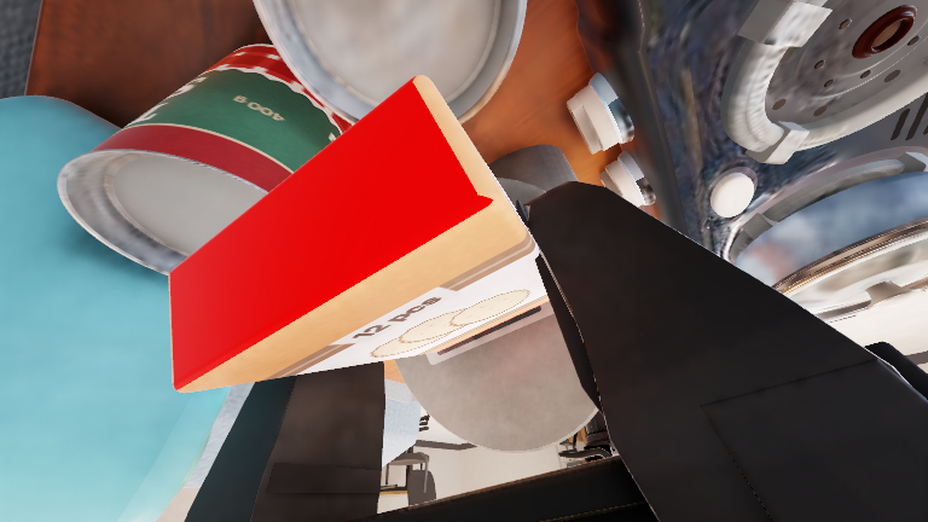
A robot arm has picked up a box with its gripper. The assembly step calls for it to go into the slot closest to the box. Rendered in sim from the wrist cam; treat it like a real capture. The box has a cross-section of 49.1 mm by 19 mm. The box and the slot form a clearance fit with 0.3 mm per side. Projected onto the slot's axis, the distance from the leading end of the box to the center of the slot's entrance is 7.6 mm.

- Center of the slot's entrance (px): (473, 311)
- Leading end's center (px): (486, 298)
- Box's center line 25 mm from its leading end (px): (454, 290)
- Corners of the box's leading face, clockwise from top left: (419, 303), (540, 240), (568, 292), (436, 353)
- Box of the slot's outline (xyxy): [420, 257, 542, 357]
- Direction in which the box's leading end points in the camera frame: [0.40, 0.20, 0.89]
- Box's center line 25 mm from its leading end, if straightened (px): (440, 307)
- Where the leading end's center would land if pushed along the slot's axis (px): (496, 296)
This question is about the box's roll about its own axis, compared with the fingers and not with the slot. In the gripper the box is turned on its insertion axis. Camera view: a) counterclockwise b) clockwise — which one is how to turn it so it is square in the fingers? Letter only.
b
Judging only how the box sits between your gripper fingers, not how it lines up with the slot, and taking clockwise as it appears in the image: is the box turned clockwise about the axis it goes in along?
No
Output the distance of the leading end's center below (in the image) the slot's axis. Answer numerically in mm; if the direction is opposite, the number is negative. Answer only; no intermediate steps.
-3.3
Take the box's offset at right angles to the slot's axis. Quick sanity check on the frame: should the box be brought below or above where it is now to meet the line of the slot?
Below
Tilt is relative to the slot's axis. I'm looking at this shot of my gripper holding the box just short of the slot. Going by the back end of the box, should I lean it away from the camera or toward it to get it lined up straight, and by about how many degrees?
Away from the camera, 12°
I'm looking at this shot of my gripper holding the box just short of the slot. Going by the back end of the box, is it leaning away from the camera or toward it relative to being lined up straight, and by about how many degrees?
Toward the camera, 12°
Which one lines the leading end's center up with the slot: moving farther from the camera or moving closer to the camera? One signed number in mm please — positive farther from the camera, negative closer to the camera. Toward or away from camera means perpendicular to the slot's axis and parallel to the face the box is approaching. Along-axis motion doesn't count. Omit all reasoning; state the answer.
11.2
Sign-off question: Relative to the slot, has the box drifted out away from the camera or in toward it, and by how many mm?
In toward the camera, 11.2 mm
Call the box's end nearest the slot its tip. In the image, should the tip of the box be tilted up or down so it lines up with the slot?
up
